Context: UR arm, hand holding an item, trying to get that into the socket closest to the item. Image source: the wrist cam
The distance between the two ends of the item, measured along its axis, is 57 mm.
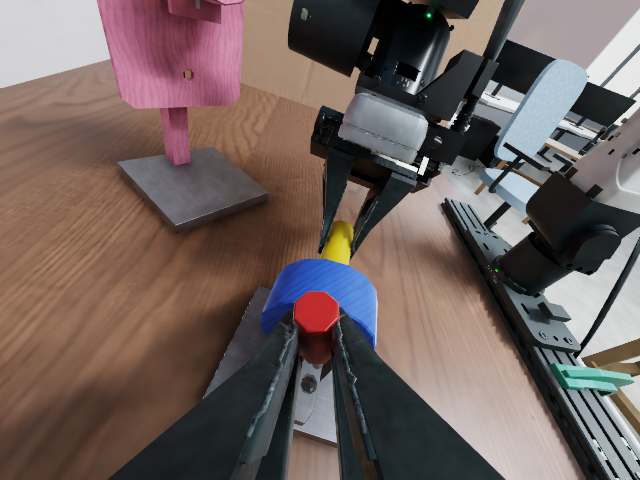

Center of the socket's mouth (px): [308, 383]
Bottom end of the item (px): [317, 366]
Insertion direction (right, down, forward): [-0.29, 0.68, 0.67]
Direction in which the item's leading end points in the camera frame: [0.00, 0.69, 0.72]
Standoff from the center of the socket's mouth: 10.5 mm
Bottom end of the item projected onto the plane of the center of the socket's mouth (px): [311, 373]

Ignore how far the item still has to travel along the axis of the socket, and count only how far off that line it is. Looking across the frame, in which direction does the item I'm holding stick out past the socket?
To the right.

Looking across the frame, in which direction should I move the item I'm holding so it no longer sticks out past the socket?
To the left.

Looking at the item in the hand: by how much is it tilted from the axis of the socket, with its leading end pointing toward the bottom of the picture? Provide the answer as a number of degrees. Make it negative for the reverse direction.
-1.6

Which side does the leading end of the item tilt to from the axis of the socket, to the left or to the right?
Right

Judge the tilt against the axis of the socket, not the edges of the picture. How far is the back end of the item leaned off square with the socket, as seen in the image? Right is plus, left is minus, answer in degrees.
-17.0°

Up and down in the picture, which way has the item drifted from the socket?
Up

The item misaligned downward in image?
No
